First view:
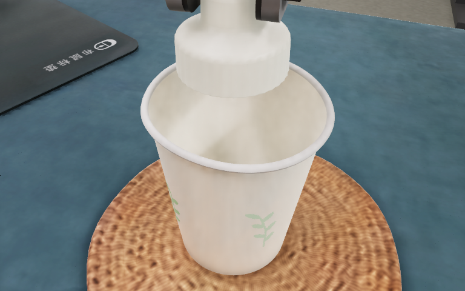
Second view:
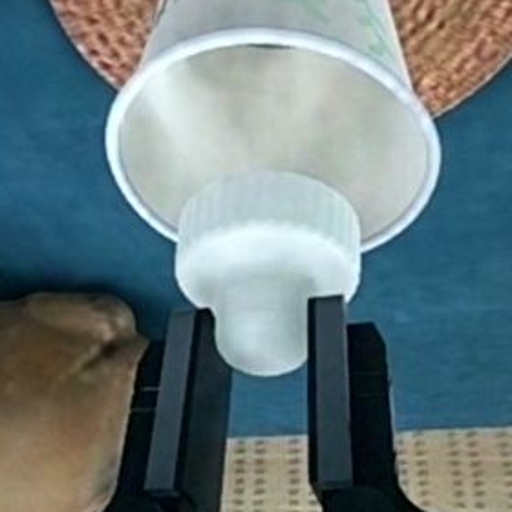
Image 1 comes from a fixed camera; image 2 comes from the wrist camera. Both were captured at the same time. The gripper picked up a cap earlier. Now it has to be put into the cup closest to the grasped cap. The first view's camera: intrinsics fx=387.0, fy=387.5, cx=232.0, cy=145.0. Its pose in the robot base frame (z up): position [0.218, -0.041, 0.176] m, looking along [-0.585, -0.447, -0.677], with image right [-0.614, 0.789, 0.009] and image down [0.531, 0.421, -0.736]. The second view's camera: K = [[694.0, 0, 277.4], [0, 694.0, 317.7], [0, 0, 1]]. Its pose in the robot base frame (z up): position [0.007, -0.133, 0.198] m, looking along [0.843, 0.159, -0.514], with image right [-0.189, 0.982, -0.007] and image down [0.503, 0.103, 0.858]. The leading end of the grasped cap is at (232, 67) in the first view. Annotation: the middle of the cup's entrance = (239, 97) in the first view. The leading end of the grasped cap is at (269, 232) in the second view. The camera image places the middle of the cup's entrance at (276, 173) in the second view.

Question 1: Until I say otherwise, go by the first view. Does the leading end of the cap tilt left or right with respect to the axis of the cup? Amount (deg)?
0.7° right
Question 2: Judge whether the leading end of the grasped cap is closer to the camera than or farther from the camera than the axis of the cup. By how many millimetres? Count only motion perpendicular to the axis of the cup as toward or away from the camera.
1.9 mm closer
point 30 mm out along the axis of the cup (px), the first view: (241, 22)
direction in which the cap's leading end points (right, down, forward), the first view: [0.00, 0.75, 0.66]
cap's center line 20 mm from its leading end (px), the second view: (266, 310)
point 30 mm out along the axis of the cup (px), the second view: (275, 285)
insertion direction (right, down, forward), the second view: [0.01, -0.86, 0.51]
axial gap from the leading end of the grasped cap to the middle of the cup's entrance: 14.4 mm
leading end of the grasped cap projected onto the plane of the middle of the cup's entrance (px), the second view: (270, 181)
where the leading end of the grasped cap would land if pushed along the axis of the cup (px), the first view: (232, 100)
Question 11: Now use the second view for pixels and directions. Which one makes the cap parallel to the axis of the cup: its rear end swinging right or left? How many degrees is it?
1.2° right
